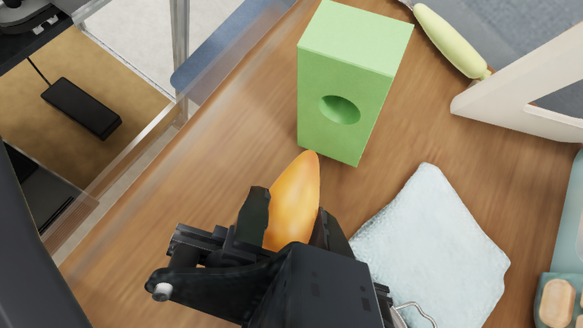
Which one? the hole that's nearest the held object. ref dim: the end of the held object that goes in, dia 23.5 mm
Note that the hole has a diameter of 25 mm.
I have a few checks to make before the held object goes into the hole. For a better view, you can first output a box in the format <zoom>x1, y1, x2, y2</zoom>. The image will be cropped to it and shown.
<zoom>190, 60, 430, 300</zoom>
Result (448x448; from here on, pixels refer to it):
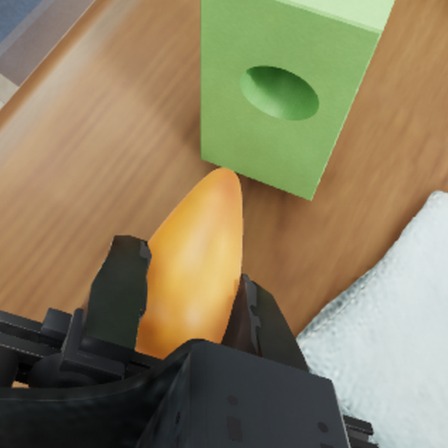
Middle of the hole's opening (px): (278, 94)
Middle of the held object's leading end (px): (228, 168)
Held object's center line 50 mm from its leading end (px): (167, 329)
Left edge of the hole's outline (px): (240, 77)
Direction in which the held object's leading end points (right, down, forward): [0.36, -0.92, 0.18]
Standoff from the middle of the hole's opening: 0.0251 m
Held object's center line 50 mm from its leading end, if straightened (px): (157, 323)
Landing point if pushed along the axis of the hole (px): (259, 102)

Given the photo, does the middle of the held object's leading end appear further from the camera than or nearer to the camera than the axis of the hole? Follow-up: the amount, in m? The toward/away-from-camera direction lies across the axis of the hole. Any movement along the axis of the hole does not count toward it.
Further, 0.0085 m

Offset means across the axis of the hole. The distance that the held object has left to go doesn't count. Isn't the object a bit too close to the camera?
No

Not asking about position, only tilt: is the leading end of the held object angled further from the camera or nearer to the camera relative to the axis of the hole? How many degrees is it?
Nearer, 12°

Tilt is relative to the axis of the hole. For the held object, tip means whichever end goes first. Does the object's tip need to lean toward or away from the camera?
It needs to lean away from the camera.

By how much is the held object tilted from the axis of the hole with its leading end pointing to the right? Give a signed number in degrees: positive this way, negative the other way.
-3

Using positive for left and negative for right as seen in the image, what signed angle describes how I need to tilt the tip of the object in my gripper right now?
-3°
